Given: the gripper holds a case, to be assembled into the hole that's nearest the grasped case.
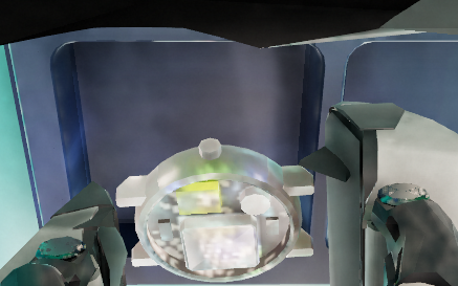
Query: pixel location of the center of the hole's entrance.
(190, 160)

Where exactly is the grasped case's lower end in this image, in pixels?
(218, 200)

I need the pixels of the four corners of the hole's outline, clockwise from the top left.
(48, 41), (325, 41), (306, 256), (81, 256)

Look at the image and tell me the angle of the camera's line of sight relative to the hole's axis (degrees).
34

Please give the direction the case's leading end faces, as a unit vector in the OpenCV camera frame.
[-0.01, -0.72, 0.69]

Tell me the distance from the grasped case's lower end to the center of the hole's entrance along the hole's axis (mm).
17

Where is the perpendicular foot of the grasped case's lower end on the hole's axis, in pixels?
(188, 201)

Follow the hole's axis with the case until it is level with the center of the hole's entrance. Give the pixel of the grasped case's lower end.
(218, 159)

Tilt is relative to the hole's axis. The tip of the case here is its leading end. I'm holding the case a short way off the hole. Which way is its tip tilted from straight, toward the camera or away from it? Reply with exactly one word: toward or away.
toward

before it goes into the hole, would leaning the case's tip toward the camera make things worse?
yes

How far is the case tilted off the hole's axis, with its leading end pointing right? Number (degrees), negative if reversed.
-1
